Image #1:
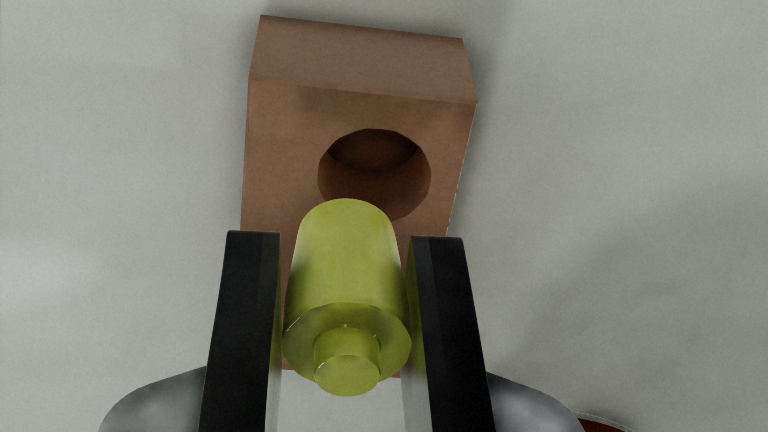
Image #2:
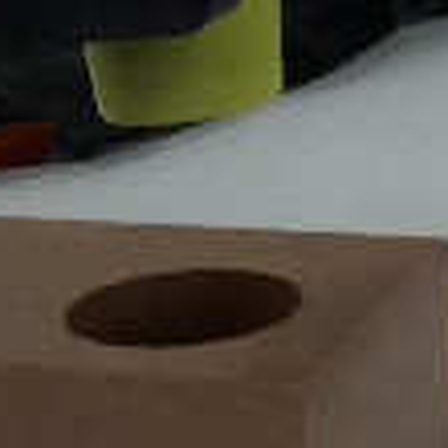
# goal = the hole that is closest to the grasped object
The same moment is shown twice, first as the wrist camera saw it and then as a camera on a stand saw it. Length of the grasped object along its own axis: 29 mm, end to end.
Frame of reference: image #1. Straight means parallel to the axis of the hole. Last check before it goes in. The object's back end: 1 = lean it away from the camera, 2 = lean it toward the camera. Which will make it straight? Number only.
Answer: 2

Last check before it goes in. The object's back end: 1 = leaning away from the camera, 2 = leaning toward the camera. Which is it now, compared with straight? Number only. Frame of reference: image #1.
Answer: 1

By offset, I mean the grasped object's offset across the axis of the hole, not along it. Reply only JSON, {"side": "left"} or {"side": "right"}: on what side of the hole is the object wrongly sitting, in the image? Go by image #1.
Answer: {"side": "left"}
